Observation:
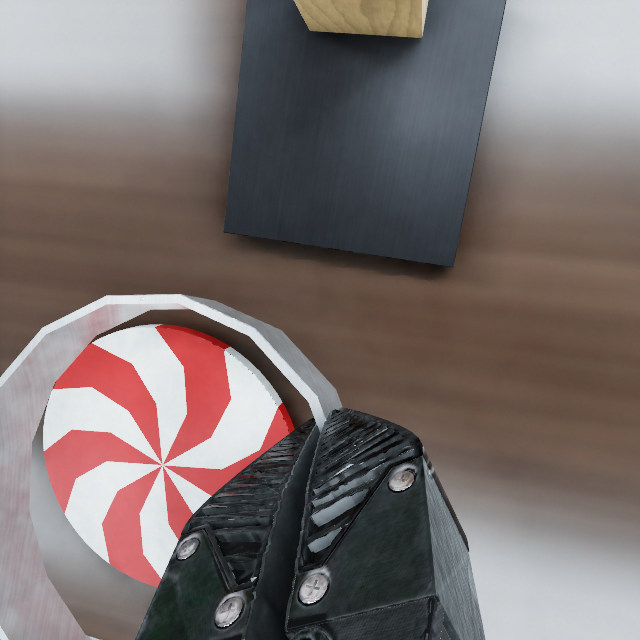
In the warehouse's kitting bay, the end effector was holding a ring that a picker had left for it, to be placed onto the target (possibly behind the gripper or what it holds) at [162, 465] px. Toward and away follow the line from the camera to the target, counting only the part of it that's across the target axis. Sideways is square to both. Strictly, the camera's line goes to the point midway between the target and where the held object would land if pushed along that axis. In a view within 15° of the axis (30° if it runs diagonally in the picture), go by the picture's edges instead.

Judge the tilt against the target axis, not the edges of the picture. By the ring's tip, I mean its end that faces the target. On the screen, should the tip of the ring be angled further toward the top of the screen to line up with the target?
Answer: Yes
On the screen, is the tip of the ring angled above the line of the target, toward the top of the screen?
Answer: No
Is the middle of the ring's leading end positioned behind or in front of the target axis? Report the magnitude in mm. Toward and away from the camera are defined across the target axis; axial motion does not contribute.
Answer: 30.5 mm in front
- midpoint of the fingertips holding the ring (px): (334, 422)
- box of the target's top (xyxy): [42, 327, 296, 592]
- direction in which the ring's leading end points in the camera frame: [0.26, 0.05, 0.96]
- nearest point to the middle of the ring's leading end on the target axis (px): (107, 512)
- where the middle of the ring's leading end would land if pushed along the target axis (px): (222, 446)
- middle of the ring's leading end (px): (177, 491)
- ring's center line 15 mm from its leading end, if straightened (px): (154, 514)
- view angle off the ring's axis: 35.8°
